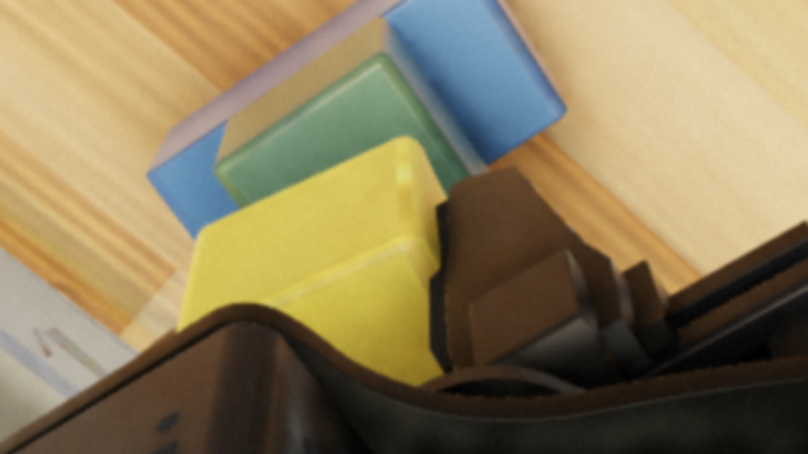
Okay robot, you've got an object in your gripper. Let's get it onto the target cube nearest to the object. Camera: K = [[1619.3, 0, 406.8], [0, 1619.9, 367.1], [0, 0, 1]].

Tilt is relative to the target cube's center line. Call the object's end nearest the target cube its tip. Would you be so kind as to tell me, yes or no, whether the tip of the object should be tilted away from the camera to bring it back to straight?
Yes
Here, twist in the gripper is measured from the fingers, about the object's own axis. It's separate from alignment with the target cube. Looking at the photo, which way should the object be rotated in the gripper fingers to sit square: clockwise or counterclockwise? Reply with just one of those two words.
counterclockwise
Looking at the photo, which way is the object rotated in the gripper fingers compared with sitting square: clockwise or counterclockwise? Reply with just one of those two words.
clockwise
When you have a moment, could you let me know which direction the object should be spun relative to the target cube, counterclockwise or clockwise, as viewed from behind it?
Counterclockwise
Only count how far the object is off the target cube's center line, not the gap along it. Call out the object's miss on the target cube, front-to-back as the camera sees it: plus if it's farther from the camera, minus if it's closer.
+2.3 mm
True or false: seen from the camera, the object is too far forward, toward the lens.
False
